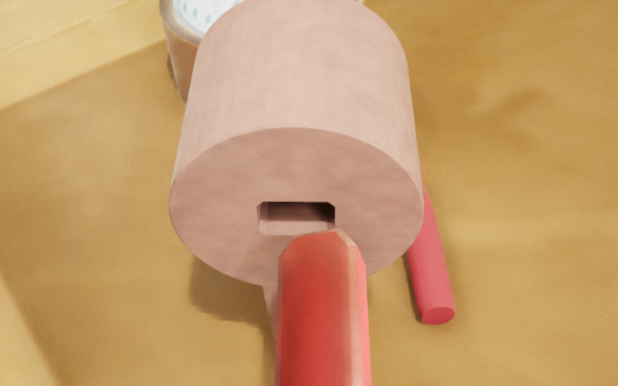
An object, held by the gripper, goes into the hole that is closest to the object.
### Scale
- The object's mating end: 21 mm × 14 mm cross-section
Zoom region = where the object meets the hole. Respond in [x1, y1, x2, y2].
[140, 46, 480, 386]
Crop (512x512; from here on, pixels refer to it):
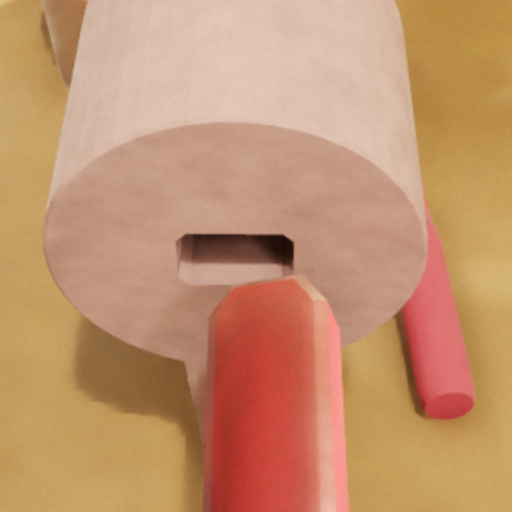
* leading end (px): (274, 294)
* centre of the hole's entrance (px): (235, 260)
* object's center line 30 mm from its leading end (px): (274, 453)
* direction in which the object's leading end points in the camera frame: [0.01, -0.81, 0.59]
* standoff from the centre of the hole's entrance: 12 mm
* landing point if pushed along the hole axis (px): (274, 242)
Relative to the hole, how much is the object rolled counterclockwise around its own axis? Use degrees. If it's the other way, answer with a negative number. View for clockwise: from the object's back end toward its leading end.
15
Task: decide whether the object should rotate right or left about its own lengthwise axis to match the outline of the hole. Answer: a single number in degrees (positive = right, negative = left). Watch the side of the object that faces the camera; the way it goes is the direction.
15
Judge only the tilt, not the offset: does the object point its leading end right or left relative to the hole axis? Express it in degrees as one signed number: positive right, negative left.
0
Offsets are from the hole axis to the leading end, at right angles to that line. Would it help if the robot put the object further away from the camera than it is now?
Yes
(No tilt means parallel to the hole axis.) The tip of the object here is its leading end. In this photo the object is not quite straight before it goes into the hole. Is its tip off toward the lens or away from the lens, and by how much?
Toward the lens, 6°
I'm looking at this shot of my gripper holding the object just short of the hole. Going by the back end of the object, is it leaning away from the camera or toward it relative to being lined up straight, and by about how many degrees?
Away from the camera, 6°
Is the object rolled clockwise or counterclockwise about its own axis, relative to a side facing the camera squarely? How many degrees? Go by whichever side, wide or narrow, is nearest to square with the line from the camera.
counterclockwise, 15 deg
